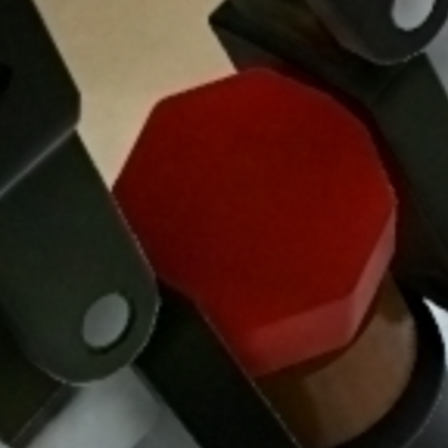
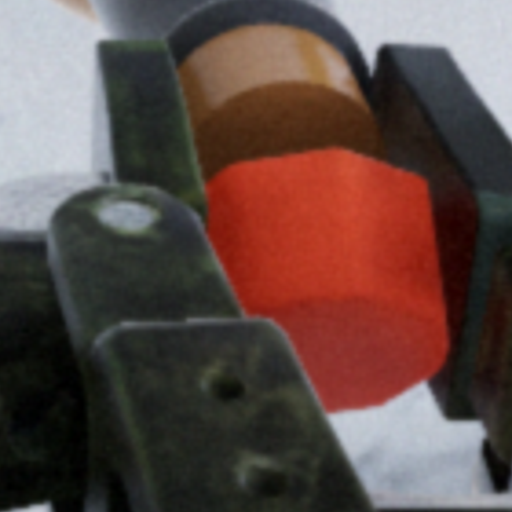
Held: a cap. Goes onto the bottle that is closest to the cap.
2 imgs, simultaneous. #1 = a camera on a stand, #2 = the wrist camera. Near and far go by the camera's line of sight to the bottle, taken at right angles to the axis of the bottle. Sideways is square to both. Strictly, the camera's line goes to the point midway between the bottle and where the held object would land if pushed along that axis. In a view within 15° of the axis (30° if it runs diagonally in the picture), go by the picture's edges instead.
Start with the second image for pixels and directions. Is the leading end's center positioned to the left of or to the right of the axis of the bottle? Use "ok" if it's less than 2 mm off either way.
ok
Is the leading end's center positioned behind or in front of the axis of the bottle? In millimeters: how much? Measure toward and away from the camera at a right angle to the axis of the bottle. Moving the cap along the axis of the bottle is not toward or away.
0.4 mm behind
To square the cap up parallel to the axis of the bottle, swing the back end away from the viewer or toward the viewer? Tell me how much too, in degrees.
23° toward
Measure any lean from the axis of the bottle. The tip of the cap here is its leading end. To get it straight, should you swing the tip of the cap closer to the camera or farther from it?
farther
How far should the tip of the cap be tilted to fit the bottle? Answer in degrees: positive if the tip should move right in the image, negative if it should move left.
-11°
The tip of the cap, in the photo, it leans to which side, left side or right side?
right
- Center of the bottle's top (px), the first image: (276, 295)
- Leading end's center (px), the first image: (250, 245)
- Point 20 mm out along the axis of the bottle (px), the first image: (202, 165)
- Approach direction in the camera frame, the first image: [0.24, 0.56, 0.79]
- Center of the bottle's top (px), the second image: (282, 174)
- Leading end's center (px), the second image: (299, 224)
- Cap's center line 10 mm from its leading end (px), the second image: (312, 320)
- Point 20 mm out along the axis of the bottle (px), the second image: (328, 292)
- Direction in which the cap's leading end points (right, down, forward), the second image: [-0.03, -0.83, 0.55]
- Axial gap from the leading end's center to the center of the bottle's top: 8.2 mm
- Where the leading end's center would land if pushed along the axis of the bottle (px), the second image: (282, 178)
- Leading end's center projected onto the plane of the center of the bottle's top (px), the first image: (279, 297)
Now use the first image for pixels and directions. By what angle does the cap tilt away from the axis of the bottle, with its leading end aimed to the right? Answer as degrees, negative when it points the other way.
-8
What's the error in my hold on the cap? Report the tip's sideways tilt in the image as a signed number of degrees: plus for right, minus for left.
-8°
